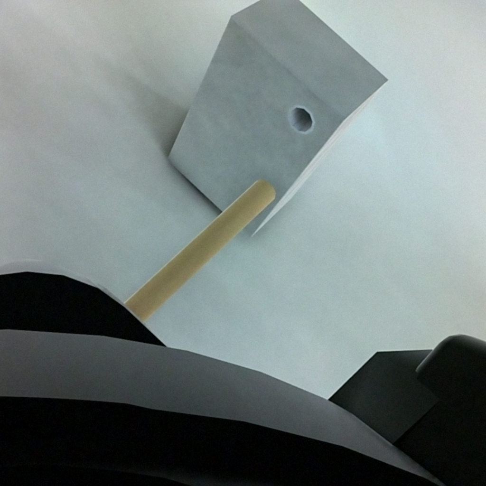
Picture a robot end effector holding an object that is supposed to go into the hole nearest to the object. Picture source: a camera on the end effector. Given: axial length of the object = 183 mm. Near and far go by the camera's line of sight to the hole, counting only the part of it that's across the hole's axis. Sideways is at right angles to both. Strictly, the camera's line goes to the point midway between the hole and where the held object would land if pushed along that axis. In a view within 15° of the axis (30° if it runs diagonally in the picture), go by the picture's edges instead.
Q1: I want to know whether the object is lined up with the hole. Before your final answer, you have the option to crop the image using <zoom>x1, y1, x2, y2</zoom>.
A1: <zoom>170, 70, 360, 260</zoom>
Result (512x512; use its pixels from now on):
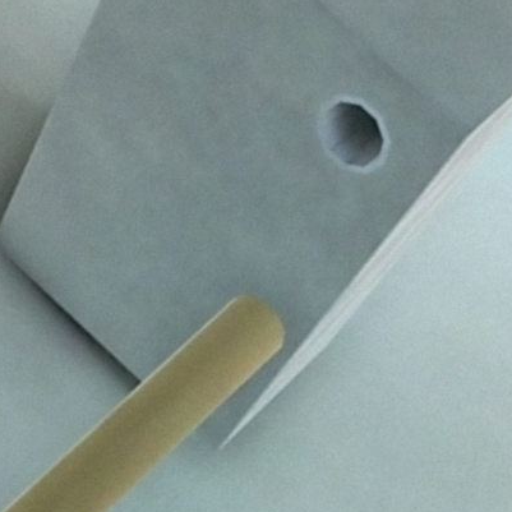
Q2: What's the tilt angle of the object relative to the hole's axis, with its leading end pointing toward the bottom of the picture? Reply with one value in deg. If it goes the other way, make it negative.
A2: -1
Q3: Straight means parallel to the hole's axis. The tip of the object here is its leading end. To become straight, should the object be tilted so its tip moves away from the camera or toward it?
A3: It should be tilted so its tip moves away from the camera.
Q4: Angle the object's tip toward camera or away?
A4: away
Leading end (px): (256,323)
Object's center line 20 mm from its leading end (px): (132,439)
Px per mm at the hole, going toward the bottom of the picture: 9.1
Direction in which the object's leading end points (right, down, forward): [0.60, -0.59, 0.55]
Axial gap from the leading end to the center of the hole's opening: 28.7 mm
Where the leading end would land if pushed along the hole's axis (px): (401,192)
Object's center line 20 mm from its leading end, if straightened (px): (135,433)
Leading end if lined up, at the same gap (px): (202,259)
